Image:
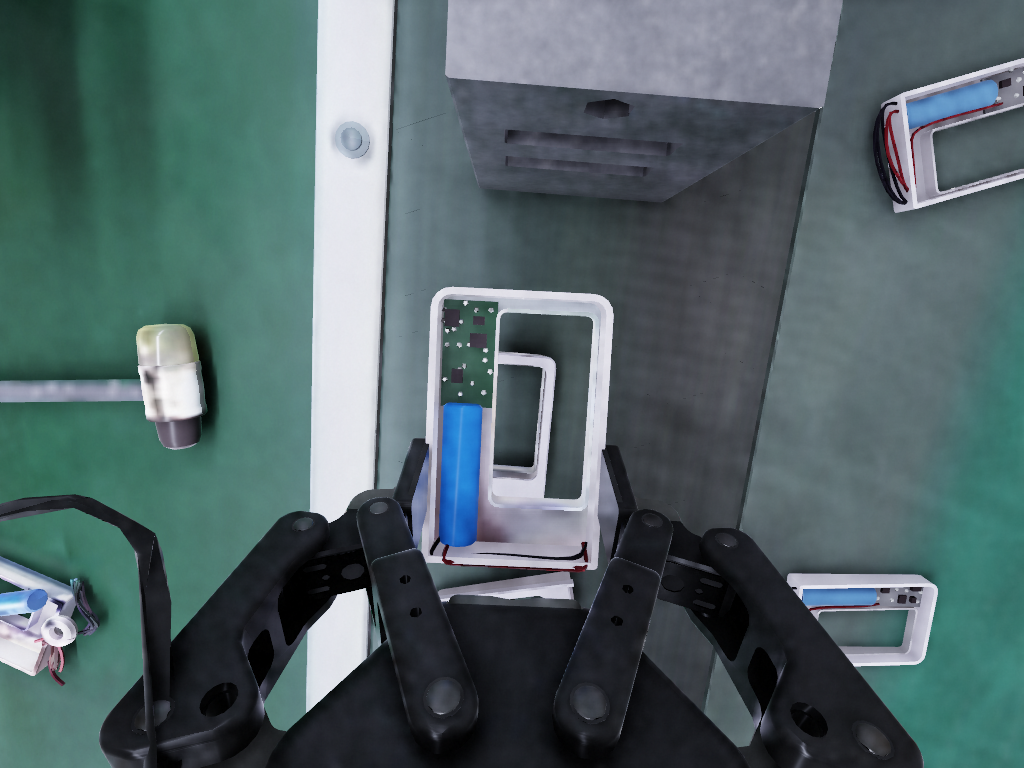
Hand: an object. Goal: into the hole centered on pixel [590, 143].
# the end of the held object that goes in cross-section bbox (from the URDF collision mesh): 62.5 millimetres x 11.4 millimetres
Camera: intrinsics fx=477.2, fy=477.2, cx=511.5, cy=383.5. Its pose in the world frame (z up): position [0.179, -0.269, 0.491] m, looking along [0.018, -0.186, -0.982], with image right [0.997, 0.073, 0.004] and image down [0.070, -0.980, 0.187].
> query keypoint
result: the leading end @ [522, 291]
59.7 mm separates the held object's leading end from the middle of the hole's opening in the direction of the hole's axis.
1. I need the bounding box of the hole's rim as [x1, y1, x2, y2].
[504, 129, 683, 156]
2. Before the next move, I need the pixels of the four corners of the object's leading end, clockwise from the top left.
[440, 286], [606, 294], [600, 296], [444, 288]
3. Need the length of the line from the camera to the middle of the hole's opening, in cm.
21.4 cm
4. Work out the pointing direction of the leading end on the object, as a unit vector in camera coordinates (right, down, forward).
[0.05, -0.99, -0.11]
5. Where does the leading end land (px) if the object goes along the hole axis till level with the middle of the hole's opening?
[536, 107]
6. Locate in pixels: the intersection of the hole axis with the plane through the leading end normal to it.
[575, 296]
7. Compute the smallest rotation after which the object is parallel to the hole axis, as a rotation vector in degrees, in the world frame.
[4, 0, -1]
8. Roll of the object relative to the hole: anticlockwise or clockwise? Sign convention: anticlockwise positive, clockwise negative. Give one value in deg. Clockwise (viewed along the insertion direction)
0.2
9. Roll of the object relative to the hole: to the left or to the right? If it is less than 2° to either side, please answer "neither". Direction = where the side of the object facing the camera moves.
neither
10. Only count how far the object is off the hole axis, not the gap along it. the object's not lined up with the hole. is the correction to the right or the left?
to the right
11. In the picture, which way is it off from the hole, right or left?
left
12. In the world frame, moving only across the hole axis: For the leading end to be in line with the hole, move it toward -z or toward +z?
-z
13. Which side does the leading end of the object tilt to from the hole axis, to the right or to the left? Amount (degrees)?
1.6° left
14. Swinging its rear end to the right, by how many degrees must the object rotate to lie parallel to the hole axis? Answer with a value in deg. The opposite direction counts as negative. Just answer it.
-1.6
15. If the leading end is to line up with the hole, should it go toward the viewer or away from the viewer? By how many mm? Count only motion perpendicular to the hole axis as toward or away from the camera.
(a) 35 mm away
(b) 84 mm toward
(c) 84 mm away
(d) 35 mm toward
a
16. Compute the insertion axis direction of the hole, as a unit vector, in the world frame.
[0.00, 1.00, 0.00]
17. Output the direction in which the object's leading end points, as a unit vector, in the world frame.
[-0.02, 1.00, -0.08]
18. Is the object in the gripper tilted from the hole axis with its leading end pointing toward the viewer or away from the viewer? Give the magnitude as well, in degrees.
4.3° away
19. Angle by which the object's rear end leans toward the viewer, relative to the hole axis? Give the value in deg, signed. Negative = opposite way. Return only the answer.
4.3
